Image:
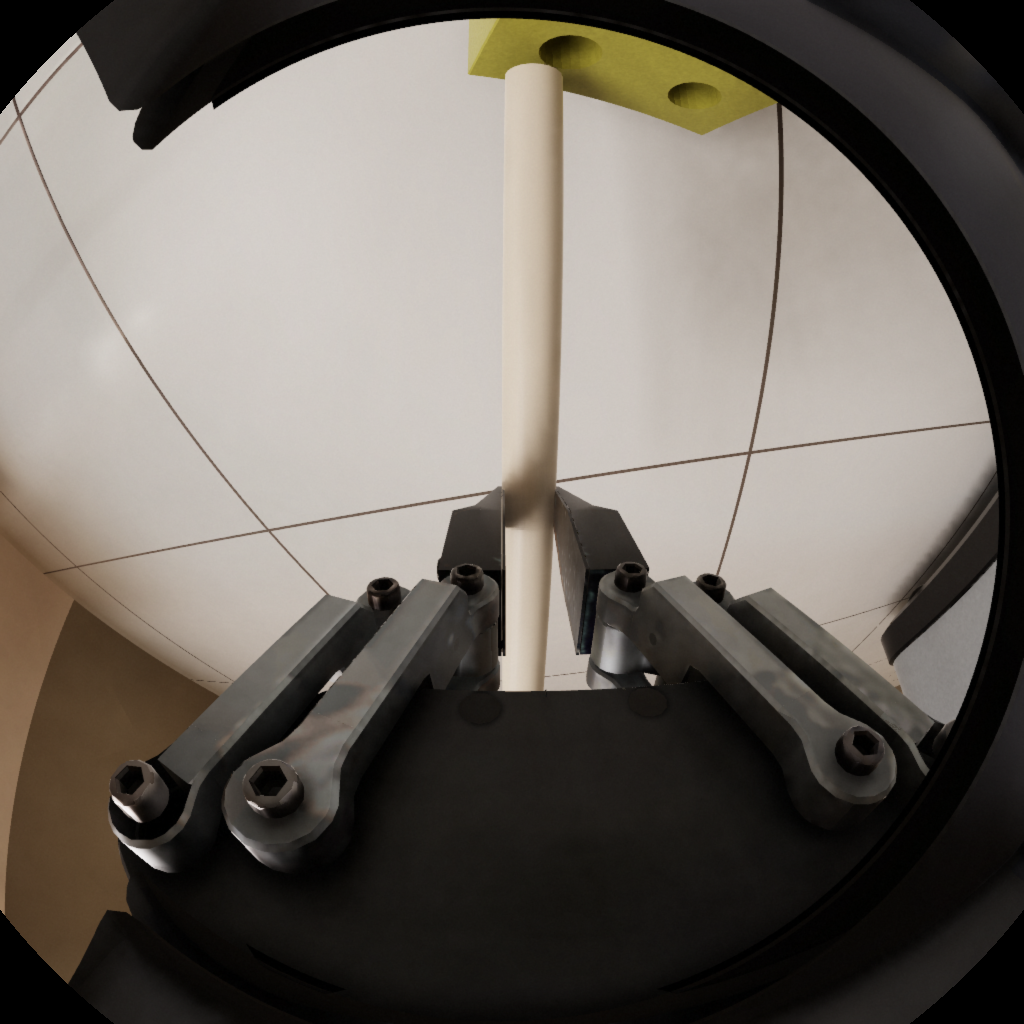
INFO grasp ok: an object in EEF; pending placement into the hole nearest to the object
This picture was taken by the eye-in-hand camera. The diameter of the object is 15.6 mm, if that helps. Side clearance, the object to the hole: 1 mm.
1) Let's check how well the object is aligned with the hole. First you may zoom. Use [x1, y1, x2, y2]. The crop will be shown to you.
[370, 0, 670, 300]
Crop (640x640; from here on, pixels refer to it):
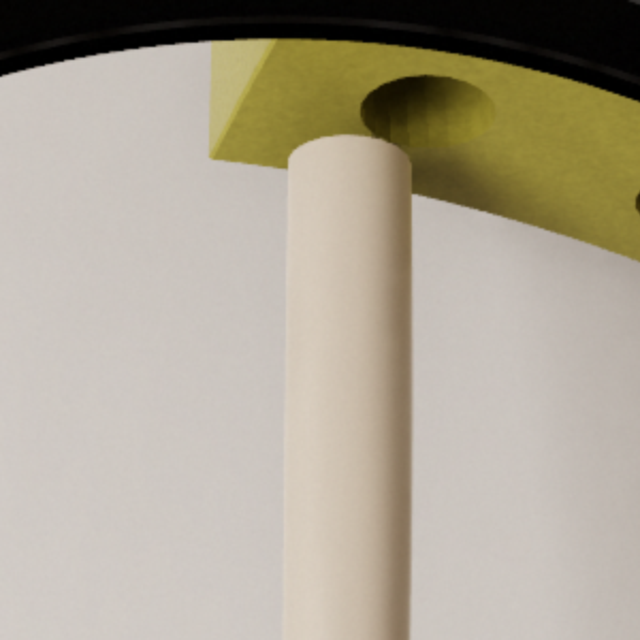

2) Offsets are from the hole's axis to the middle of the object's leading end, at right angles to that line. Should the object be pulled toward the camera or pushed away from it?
pulled

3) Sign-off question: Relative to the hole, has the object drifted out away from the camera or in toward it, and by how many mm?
Out away from the camera, 1.4 mm

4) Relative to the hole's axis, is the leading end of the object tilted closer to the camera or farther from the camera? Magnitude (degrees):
closer, 4°

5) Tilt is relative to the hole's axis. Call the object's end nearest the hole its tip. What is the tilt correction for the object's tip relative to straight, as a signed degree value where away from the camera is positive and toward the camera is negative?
+4°

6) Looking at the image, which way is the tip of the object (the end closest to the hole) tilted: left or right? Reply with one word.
right

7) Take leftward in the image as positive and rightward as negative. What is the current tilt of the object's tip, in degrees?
-2°

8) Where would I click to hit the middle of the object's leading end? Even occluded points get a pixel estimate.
[349, 164]

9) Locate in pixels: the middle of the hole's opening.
[427, 113]

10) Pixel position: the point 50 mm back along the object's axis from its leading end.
[347, 494]

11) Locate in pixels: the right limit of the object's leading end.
[410, 164]

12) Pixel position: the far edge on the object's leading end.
[352, 191]

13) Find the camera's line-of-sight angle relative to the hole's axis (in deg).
51°

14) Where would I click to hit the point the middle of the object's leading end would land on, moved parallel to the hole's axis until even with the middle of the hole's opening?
[347, 119]

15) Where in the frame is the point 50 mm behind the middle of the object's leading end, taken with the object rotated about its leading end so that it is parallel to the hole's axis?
[358, 487]
